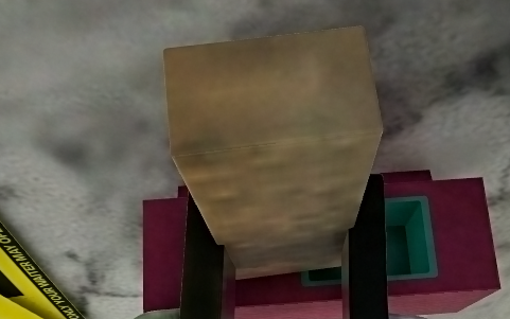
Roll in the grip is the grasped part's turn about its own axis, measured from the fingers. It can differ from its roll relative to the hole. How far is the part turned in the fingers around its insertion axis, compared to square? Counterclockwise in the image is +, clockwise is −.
7.6°
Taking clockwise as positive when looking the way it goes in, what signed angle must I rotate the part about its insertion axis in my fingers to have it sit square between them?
7.6°
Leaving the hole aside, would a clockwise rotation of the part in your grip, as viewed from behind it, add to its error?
No
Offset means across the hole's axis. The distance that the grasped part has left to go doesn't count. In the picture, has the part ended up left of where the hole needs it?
Yes
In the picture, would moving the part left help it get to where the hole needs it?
No
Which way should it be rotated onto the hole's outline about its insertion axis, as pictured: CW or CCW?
CW
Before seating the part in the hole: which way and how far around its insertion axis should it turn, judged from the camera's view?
clockwise 3.2°
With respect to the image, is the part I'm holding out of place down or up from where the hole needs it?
down
